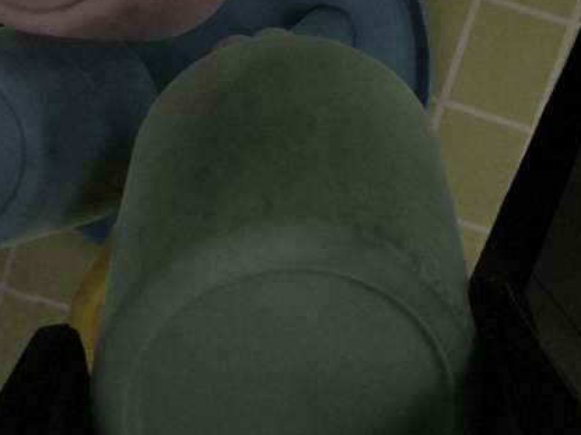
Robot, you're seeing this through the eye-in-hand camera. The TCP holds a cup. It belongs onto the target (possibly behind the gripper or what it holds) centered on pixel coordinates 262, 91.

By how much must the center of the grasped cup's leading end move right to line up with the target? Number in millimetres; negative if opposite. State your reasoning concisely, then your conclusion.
Leading end at [289, 187], target at [262, 91]
Gap along the axis ≈ 11.6 mm
Pushed straight on, it lands at [295, 175]
Its miss has a component of 32.4 px right
Scale that way ≈ 3.9 px/mm
Offset = 32.4 / 3.9 = 8.3 mm
So: -8.3
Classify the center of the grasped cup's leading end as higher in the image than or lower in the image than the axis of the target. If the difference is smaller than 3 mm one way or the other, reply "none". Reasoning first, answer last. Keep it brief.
Leading end at [289, 187], target at [262, 91]
Gap along the axis ≈ 11.6 mm
Pushed straight on, it lands at [295, 175]
Its miss has a component of 83.2 px toward the bottom of the picture
Scale that way ≈ 3.86 px/mm
Offset = 83.2 / 3.86 = 21.6 mm
So: Lower
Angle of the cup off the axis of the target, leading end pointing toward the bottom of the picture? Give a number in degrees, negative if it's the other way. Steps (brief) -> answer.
Leading end at [289, 187]
50 mm back along its center line: [288, 296]
If it were straight, that would be at [251, 263]
The difference has a component of 33.8 px toward the bottom of the picture
At about 5.32 px/mm, that's 33.8 / 5.32 = 6.4 mm
Its back end leans asin(6.4 / 50) = 7° that way, so its leading end points toward the top of the picture
So: -7
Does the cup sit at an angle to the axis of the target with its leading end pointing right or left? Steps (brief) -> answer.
Leading end at [289, 187]
50 mm back along its center line: [288, 296]
If it were straight, that would be at [251, 263]
The difference has a component of 36.1 px right
At about 5.51 px/mm, that's 36.1 / 5.51 = 6.6 mm
Its back end leans asin(6.6 / 50) = 8° that way, so its leading end points left
So: Left
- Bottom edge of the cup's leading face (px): [290, 327]
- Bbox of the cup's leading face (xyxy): [130, 34, 443, 326]
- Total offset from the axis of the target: 23.1 mm
